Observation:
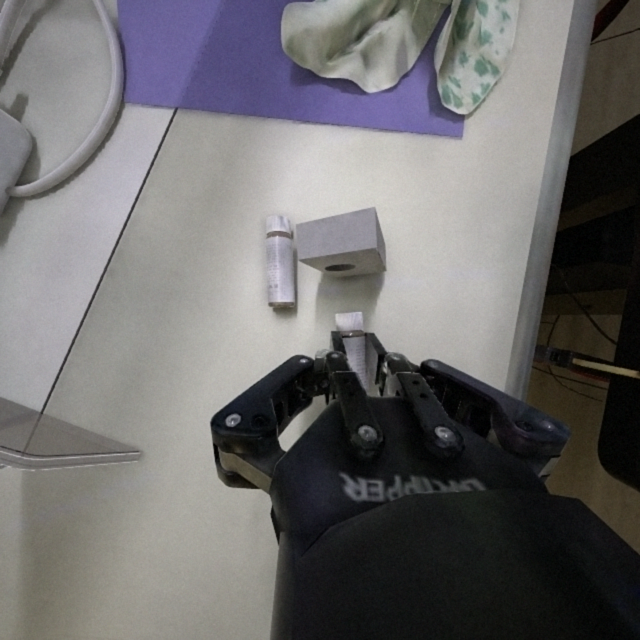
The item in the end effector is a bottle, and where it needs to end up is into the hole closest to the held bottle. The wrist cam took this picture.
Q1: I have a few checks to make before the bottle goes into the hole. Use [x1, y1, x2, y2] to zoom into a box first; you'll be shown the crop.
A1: [240, 200, 420, 380]
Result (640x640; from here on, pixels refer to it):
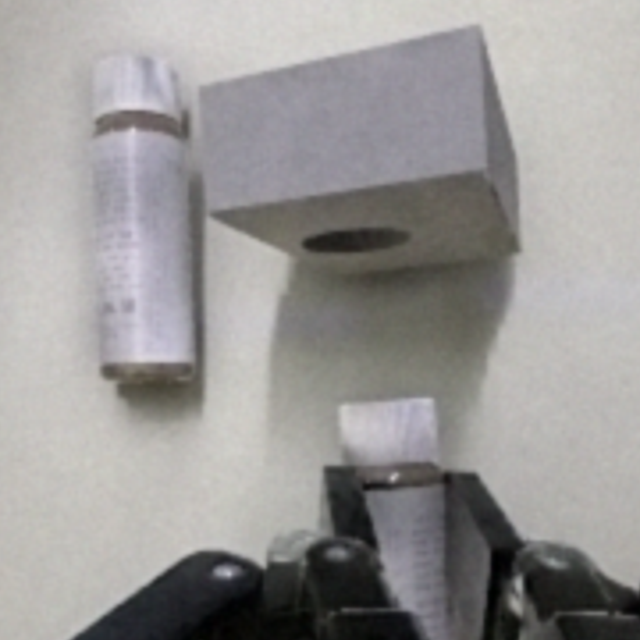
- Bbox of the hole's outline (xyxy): [300, 228, 411, 253]
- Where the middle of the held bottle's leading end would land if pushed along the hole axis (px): [378, 246]
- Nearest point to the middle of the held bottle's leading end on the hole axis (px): [364, 403]
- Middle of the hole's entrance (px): [356, 241]
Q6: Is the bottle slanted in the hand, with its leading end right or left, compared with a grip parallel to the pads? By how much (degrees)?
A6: Left, 6°
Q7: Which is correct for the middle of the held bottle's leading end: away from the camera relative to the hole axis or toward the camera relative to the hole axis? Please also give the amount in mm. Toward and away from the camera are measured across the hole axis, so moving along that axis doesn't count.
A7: Unclear from this view: somewhere between 1.0 mm away and 17.0 mm away. A closer look or another angle would help.
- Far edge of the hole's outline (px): [357, 252]
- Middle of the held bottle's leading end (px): [386, 402]
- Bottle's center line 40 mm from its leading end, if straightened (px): [395, 580]
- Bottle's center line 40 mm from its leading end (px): [398, 580]
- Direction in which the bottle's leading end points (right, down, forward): [-0.07, -1.00, 0.01]
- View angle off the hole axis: 78°
